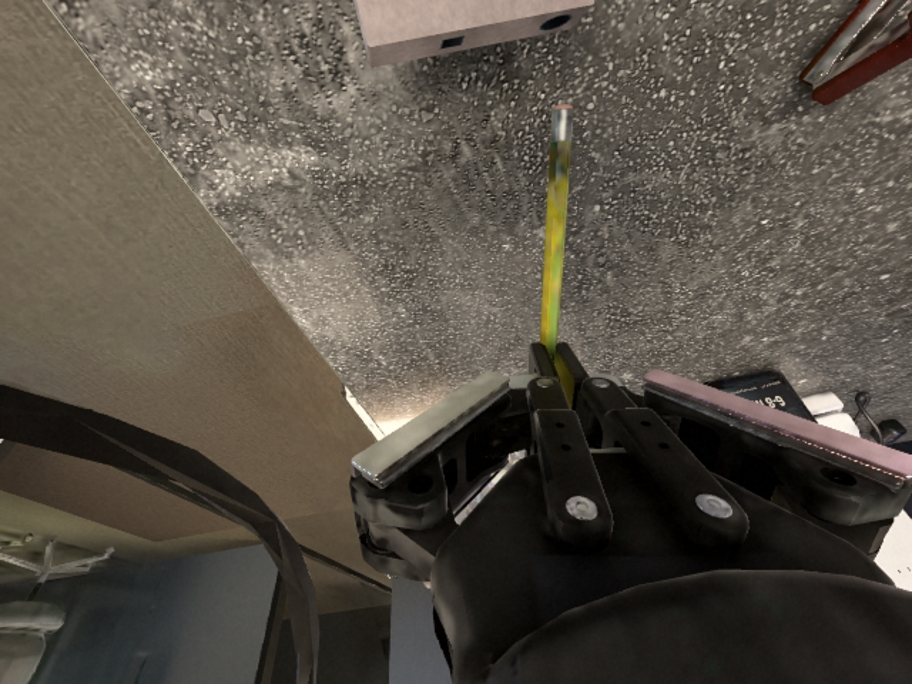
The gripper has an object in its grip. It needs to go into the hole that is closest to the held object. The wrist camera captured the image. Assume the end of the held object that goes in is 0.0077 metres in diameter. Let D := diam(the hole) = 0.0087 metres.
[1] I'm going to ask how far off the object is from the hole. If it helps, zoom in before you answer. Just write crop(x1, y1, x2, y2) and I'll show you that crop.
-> crop(420, 0, 680, 260)
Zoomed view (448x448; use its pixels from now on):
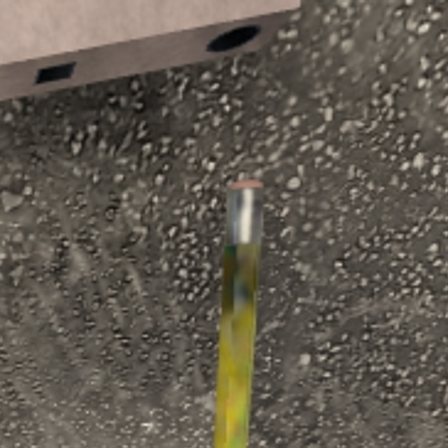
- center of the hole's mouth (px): [233, 39]
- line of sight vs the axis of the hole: 74°
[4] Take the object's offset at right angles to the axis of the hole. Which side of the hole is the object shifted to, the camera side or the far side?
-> The far side, 4 mm.
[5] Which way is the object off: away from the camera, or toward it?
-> away
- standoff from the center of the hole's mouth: 23 mm
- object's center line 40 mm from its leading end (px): [232, 387]
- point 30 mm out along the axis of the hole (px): [252, 218]
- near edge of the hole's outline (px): [232, 30]
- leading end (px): [244, 182]
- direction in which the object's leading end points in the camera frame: [-0.04, -0.92, -0.38]
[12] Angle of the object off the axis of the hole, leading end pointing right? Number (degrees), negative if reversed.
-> 10
